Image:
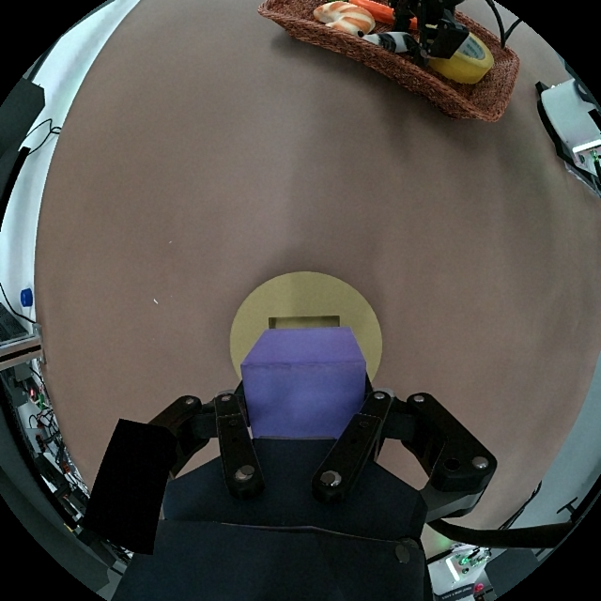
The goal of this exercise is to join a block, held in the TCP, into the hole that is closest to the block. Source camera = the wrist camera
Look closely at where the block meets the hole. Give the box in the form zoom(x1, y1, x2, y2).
zoom(190, 250, 380, 440)
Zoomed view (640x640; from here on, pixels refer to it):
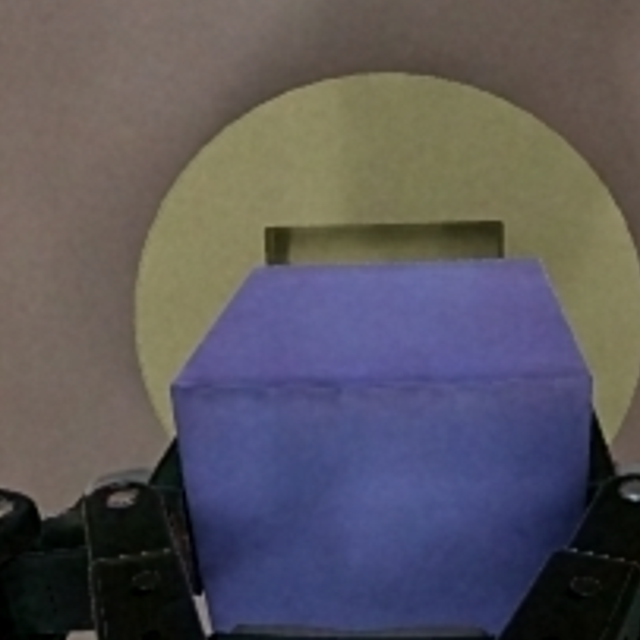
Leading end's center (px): [401, 394]
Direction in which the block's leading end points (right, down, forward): [0.07, -0.17, 0.98]
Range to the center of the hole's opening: 23.2 cm
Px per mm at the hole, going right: 3.6
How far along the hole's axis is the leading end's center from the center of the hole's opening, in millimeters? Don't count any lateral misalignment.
Unclear from this far: roughly 48 to 72 mm. A closer look would help.
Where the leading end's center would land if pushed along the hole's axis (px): [406, 325]
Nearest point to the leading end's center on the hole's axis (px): [376, 412]
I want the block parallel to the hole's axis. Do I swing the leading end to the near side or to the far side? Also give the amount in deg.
3° to the far side
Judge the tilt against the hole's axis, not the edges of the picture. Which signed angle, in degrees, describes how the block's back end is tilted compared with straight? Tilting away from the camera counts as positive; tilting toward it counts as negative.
+3°
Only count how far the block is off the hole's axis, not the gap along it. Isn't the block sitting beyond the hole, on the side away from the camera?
No
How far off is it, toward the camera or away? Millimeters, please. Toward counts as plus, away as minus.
+4.9 mm
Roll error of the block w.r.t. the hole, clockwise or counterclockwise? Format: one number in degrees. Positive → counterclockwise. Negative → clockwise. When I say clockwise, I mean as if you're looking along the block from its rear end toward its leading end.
1
